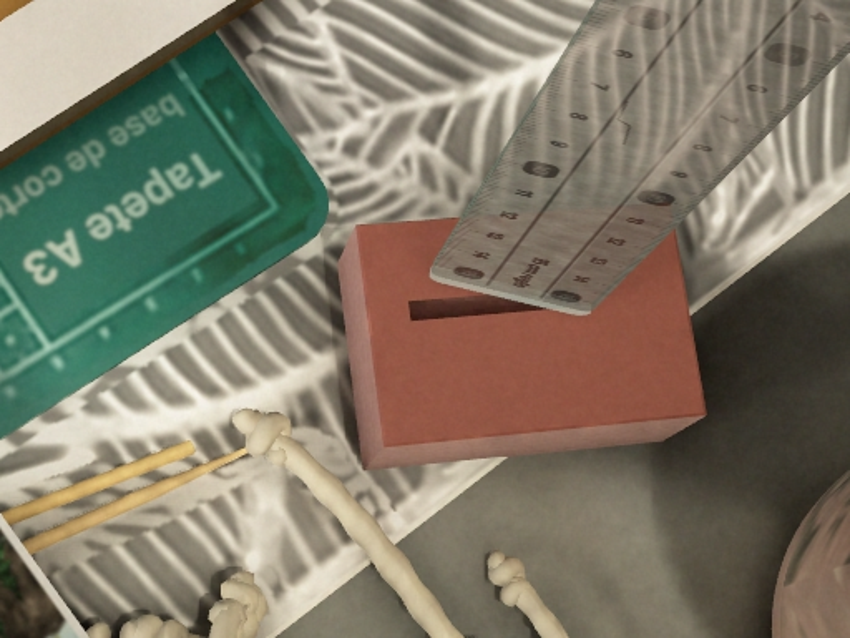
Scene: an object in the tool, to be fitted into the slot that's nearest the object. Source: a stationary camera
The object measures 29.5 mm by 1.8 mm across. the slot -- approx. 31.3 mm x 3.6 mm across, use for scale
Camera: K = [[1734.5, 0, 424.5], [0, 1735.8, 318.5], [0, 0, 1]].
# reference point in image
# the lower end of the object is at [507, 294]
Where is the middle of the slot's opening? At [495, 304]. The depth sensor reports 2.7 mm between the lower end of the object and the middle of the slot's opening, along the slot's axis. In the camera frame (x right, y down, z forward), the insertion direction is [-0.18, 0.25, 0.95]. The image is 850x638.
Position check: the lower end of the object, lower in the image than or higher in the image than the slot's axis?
Higher
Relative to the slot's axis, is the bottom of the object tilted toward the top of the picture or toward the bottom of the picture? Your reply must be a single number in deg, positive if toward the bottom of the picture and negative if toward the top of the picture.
1
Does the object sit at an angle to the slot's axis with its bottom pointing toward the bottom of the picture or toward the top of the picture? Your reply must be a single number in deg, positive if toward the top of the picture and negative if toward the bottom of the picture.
-1
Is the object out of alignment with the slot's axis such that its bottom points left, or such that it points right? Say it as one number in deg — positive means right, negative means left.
0
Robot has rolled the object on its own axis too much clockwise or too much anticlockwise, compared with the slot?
clockwise
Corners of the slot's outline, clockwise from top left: [408, 301], [577, 287], [580, 306], [410, 321]
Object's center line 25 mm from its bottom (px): [542, 250]
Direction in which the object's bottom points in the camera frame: [-0.18, 0.27, 0.95]
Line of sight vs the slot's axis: 20°
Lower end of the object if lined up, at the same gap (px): [498, 300]
